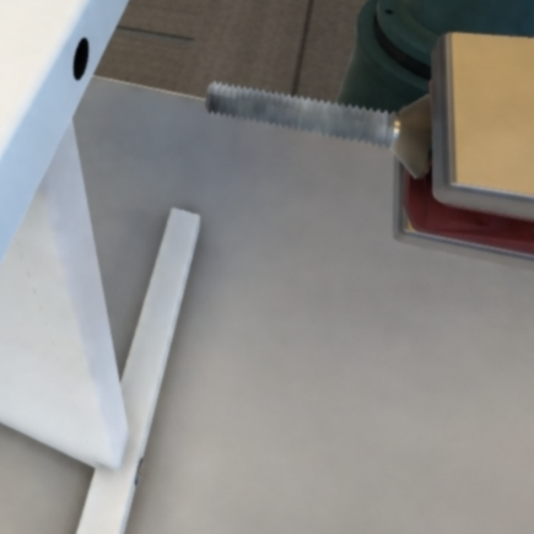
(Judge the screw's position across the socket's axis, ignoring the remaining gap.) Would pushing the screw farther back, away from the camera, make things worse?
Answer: Yes
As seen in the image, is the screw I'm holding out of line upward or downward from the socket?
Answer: downward
